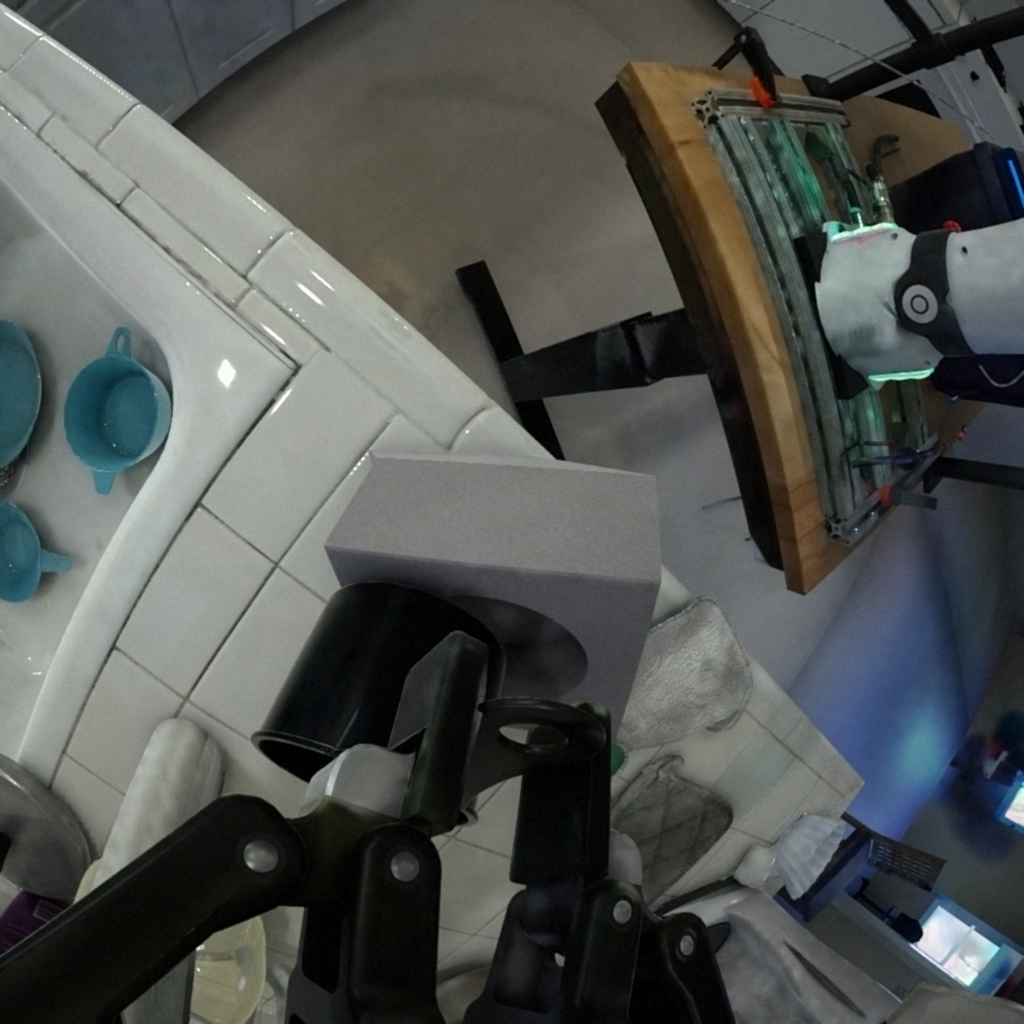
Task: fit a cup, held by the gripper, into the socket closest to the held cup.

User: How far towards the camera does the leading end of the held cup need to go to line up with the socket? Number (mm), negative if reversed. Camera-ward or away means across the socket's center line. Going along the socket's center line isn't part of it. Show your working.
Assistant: Leading end at [415, 638], socket at [491, 657]
Gap along the axis ≈ 3.7 mm
Pushed straight in, it lands at [418, 630]
Its miss has a component of 4.4 px towards the camera
Scale that way ≈ 1.34 px/mm
Offset = 4.4 / 1.34 = 3.3 mm
Final answer: -3.3
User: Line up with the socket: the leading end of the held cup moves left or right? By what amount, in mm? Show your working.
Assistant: Leading end at [415, 638], socket at [491, 657]
Gap along the axis ≈ 3.7 mm
Pushed straight in, it lands at [418, 630]
Its miss has a component of 77.8 px left
Scale that way ≈ 2.63 px/mm
Offset = 77.8 / 2.63 = 29.6 mm
Final answer: Right, 29.6 mm
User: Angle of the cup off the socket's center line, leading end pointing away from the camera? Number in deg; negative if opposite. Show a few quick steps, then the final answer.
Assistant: If it were straight, the cup would be seen about 60° from end-on
It's seen about 62° from end-on
Its tail end leans 62 - 60 = 2° away from the camera, so its leading end points towards the camera
Final answer: -2
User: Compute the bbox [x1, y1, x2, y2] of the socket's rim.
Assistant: [398, 595, 588, 702]
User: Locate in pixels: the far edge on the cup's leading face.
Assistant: [409, 675]
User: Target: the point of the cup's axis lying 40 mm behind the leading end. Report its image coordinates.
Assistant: [380, 733]
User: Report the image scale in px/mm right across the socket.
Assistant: 2.6
